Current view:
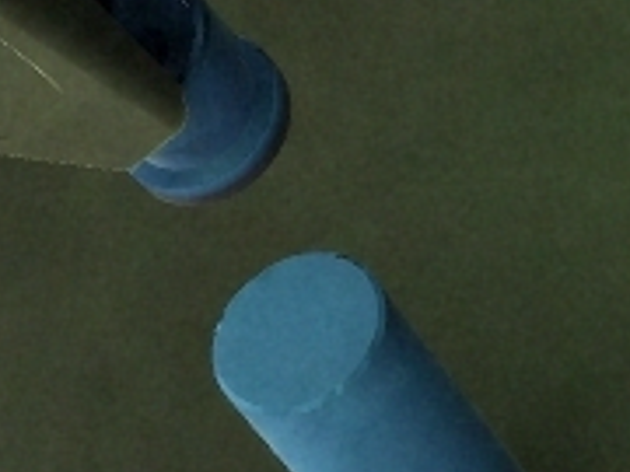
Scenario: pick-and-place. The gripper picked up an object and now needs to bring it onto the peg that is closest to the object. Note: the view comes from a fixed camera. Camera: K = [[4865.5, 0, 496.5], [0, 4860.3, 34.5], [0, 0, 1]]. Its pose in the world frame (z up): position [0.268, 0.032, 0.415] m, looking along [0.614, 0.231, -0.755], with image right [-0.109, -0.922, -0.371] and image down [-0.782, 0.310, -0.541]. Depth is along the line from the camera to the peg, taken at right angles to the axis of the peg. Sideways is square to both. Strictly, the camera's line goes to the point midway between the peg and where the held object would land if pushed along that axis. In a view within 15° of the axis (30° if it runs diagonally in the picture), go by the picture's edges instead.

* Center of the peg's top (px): [296, 330]
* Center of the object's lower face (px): [211, 126]
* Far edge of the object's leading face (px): [165, 71]
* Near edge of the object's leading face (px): [258, 183]
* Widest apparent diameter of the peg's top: 189 px
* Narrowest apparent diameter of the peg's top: 145 px
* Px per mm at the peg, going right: 11.9
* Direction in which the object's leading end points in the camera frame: [0.37, 0.43, 0.82]
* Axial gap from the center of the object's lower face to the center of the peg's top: 28.1 mm
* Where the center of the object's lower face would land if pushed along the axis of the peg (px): [350, 302]
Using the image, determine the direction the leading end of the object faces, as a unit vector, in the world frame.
[0.12, -0.01, -0.99]
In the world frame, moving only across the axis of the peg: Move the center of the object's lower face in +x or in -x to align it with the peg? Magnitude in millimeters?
1.0 mm -x
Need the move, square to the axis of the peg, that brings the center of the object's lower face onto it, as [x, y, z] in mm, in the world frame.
[-1.0, 5.1, 0.0]
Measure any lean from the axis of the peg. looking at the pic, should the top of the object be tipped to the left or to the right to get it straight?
right
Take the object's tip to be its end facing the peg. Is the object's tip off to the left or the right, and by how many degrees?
The right, 3.9°
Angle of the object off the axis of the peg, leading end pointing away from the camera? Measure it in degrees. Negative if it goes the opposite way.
6.1
